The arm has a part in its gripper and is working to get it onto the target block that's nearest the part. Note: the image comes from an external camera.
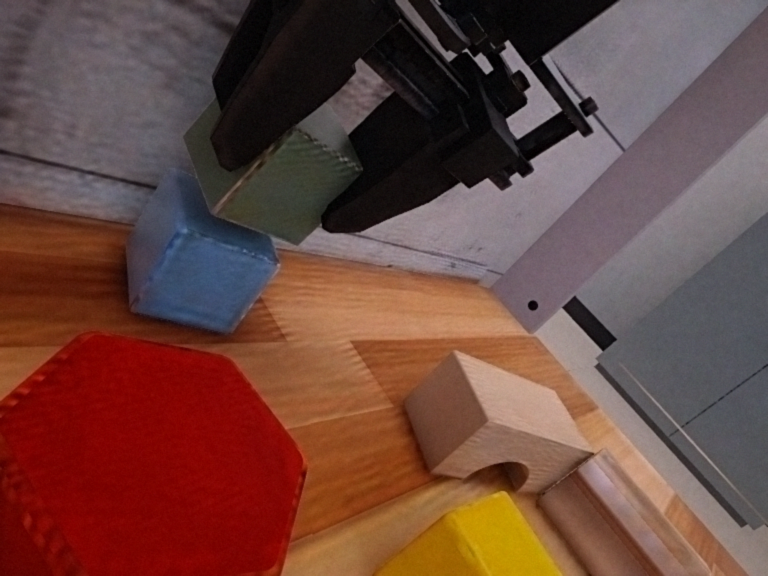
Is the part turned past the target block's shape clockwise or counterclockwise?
counterclockwise
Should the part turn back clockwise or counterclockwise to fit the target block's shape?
clockwise
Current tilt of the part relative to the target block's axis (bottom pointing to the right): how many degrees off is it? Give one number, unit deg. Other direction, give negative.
-8
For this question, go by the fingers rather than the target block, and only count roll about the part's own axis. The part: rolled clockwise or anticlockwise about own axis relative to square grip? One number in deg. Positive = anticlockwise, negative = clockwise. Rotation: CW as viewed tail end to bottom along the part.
12
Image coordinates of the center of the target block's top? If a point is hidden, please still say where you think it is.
x=226, y=214
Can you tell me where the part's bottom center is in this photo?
x=241, y=193
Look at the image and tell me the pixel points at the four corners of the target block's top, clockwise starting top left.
x=169, y=164, x=262, y=204, x=284, y=265, x=180, y=228
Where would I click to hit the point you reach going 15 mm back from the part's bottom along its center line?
x=277, y=155
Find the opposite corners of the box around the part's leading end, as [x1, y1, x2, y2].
[179, 134, 298, 248]
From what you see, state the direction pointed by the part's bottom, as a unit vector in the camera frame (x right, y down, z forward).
[-0.72, 0.60, 0.35]
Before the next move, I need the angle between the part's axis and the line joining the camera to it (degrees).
65
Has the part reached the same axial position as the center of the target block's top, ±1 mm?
no
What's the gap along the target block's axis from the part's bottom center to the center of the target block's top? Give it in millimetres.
8 mm
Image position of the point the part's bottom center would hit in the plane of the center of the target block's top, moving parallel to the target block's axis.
x=227, y=214
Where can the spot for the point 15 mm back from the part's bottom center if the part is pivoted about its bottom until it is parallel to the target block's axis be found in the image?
x=270, y=149
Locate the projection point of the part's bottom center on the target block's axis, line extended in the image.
x=241, y=193
